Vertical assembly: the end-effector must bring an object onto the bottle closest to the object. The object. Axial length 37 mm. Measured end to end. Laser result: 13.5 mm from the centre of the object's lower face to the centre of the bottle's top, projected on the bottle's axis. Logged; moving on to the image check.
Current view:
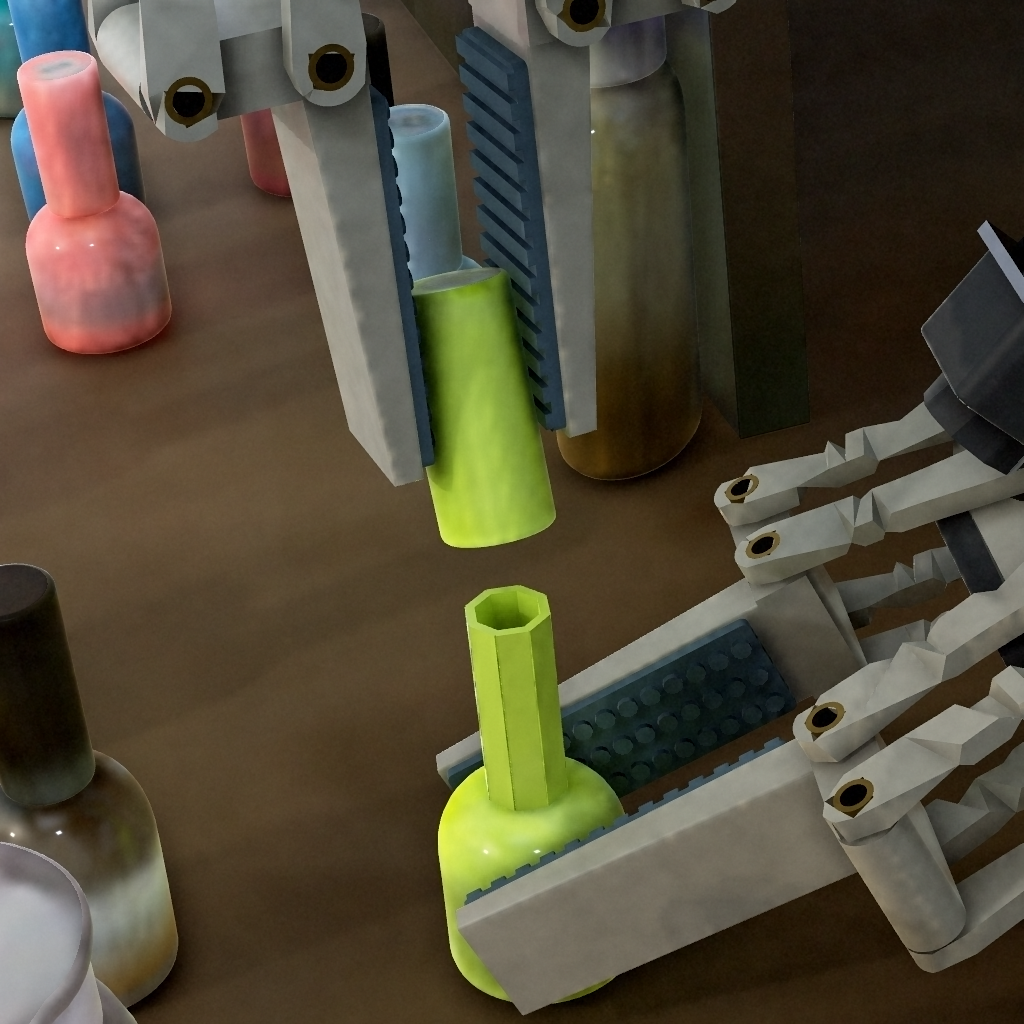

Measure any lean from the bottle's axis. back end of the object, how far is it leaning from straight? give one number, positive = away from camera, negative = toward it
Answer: +19°
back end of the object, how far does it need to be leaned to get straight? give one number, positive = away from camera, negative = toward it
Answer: -19°
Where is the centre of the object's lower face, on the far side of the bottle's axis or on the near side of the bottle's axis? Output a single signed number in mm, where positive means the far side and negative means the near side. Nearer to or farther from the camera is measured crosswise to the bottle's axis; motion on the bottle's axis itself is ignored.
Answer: 0.6
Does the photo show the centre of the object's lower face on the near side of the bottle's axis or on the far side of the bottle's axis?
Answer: Far side
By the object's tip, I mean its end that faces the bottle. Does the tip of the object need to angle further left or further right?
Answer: Further left
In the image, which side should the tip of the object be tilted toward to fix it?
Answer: Left
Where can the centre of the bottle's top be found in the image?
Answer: (507, 610)
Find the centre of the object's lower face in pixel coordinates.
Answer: (499, 530)
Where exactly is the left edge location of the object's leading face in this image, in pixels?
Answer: (442, 542)
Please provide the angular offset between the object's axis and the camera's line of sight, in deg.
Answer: 75
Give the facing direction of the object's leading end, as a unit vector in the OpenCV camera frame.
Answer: [0.20, 0.95, 0.25]
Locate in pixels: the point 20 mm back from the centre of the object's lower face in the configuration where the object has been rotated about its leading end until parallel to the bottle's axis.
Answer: (485, 410)
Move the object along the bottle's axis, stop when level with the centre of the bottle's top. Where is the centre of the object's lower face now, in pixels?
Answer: (508, 607)
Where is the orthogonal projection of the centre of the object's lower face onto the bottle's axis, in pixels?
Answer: (498, 533)
